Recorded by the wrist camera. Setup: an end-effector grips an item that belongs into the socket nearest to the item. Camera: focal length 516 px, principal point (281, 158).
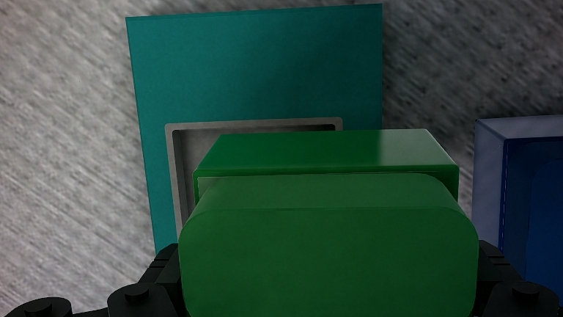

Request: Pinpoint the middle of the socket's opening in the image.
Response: (257, 204)
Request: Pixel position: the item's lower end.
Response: (324, 228)
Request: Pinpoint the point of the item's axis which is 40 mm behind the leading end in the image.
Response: (326, 294)
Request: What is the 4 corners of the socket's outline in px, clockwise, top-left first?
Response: (171, 129), (335, 123), (339, 274), (187, 276)
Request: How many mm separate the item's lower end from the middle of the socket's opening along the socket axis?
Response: 43.7 mm
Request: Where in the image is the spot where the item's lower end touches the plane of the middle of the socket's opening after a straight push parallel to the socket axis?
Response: (322, 183)
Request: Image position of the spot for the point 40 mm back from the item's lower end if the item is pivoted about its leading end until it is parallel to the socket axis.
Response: (326, 294)
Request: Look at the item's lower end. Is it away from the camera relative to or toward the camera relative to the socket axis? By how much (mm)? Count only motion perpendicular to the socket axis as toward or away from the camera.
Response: toward, 12.5 mm
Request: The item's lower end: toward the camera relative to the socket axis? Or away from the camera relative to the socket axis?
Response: toward
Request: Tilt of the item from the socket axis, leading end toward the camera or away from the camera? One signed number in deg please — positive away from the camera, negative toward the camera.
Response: 0
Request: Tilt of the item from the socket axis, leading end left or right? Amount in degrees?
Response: 0°
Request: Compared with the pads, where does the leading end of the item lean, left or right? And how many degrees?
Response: 0°
